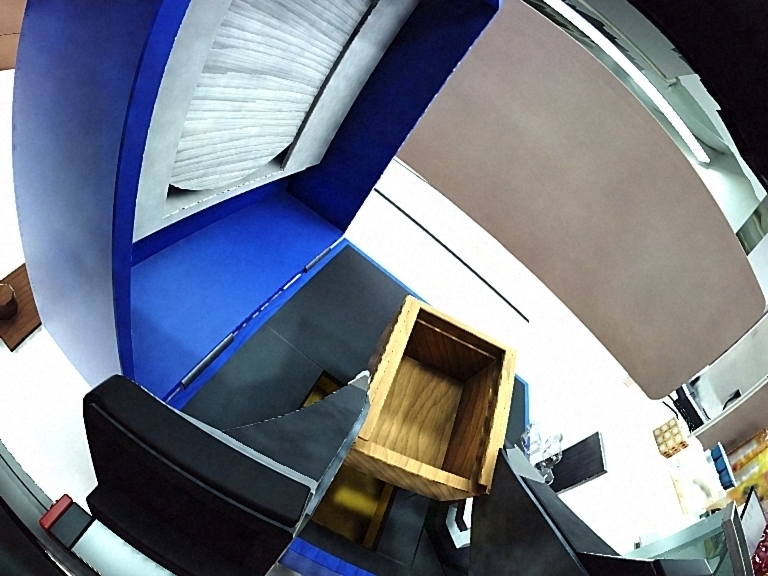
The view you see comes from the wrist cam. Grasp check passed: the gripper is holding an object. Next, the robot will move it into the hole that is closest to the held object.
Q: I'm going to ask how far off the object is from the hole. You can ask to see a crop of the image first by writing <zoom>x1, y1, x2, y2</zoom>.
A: <zoom>160, 236, 500, 576</zoom>
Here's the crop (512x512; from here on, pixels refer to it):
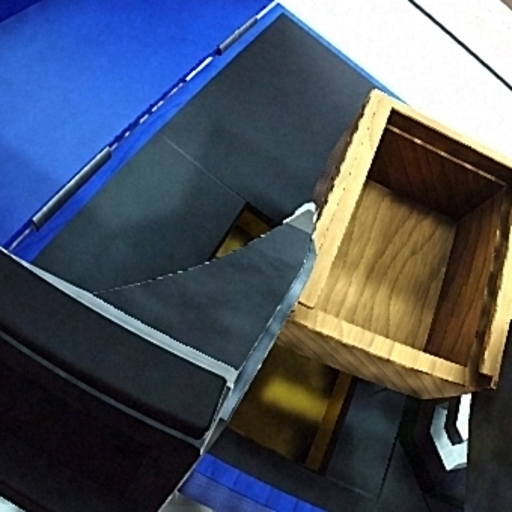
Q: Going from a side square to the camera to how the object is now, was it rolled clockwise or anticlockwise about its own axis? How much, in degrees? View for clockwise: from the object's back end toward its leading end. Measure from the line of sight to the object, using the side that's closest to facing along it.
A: Anticlockwise, 34°
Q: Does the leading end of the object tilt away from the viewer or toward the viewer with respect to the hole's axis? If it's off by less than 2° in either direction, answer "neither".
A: Away
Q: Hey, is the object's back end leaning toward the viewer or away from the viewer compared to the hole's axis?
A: Toward
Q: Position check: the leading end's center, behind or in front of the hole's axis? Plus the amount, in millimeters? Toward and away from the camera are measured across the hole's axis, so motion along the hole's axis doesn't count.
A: Behind, 23.2 mm
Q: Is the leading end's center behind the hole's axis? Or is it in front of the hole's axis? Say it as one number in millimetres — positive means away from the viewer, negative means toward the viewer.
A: 23.2
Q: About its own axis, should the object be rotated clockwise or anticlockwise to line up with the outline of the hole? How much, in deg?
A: Clockwise, 6°
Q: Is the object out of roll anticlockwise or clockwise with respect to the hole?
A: Anticlockwise
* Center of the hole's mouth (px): (280, 332)
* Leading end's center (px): (373, 274)
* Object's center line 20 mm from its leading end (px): (406, 251)
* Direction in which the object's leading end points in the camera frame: [-0.31, 0.57, 0.76]
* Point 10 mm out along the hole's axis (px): (300, 321)
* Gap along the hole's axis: 16.1 mm
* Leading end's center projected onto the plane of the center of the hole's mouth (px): (339, 296)
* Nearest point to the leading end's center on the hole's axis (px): (313, 313)
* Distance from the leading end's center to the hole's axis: 23.2 mm
